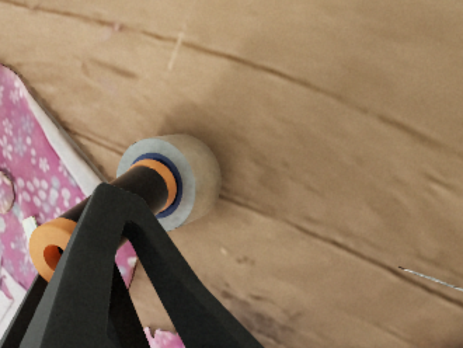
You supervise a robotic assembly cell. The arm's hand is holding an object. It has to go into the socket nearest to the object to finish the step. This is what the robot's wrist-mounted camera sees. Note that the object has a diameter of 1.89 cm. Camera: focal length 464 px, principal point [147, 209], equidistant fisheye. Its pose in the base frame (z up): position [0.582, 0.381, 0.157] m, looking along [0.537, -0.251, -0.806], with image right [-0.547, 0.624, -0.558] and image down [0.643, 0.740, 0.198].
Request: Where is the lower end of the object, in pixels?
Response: [152, 184]
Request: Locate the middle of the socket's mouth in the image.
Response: [153, 185]
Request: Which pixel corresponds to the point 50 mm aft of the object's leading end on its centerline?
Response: [71, 247]
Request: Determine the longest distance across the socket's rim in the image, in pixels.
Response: 57 px
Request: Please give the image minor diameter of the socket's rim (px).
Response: 47 px
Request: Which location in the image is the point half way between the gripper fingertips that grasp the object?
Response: [100, 212]
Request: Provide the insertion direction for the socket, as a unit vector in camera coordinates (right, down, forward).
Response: [0.56, -0.20, 0.81]
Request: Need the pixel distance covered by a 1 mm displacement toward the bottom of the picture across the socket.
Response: 2.8
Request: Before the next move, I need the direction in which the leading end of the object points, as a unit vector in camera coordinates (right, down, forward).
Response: [0.43, -0.37, 0.82]
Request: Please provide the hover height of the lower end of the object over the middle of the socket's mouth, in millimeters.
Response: 3 mm
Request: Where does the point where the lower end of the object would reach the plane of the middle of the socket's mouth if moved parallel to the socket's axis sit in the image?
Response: [156, 183]
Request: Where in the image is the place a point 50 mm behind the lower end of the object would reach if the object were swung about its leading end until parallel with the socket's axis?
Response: [49, 214]
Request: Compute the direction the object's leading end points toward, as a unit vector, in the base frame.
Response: [-0.04, -0.21, -0.98]
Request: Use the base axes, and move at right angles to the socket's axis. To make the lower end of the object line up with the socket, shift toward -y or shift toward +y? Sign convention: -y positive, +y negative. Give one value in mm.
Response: 0
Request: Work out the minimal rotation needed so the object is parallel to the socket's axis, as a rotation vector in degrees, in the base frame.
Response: [12, -2, 0]
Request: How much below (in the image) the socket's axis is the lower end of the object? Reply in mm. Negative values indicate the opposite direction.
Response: -1
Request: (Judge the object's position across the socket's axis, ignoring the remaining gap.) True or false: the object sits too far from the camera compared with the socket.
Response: False
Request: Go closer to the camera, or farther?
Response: Farther.
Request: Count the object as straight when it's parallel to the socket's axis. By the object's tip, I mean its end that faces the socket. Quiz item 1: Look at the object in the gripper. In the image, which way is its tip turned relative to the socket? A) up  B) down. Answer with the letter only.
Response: A
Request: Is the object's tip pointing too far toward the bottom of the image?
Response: No
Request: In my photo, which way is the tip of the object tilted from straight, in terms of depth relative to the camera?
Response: Away from the camera
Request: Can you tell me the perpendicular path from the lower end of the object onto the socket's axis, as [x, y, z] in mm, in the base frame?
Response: [1.6, -0.3, 0.0]
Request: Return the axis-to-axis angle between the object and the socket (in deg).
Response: 12°
